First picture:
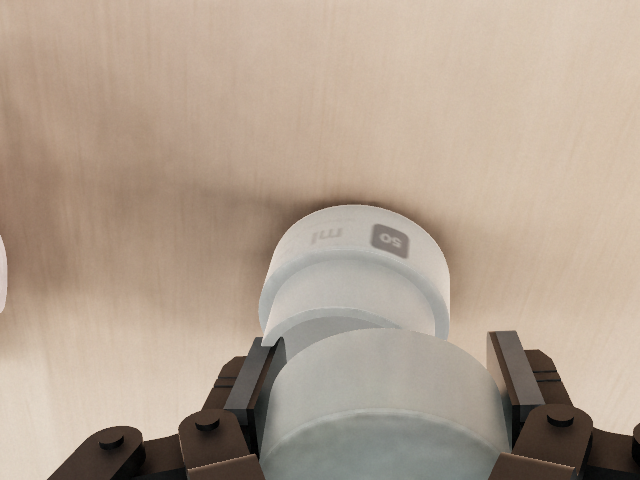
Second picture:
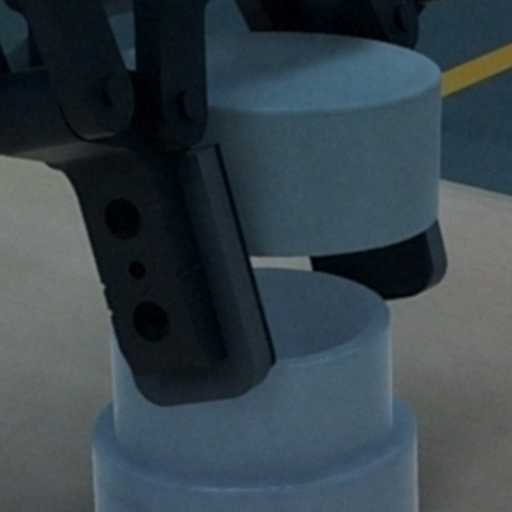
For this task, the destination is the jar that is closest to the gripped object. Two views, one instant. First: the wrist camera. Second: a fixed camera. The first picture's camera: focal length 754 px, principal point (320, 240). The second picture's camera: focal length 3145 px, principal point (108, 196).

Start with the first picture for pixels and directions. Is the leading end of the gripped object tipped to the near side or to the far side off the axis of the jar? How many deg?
far side, 1 degree
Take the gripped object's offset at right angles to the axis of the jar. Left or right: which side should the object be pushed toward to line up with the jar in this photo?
left
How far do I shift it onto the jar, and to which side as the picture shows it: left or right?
10.6 mm to the left
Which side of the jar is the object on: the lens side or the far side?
the lens side
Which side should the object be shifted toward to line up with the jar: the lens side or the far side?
the far side
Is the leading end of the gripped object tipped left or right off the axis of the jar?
left
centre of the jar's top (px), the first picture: (344, 374)
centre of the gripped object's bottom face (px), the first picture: (384, 413)
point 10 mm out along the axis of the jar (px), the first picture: (339, 405)
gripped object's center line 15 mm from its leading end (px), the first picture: (384, 467)
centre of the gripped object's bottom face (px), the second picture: (270, 209)
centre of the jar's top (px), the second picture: (250, 315)
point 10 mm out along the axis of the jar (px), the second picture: (248, 255)
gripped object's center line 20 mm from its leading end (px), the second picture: (270, 86)
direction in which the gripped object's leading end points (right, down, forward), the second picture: [0.01, 0.96, 0.27]
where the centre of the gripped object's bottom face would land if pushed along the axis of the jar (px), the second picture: (272, 290)
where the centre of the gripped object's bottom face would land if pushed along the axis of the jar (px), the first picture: (388, 369)
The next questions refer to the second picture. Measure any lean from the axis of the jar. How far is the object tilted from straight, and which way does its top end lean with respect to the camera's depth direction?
4 degrees, top end away from the camera
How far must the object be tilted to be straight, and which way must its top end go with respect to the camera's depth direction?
4 degrees, top end toward the camera
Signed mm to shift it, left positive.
3.7 mm
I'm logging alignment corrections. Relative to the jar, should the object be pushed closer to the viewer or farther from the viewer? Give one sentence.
It should be pushed closer to the viewer.
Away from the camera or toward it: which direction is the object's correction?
Toward the camera.
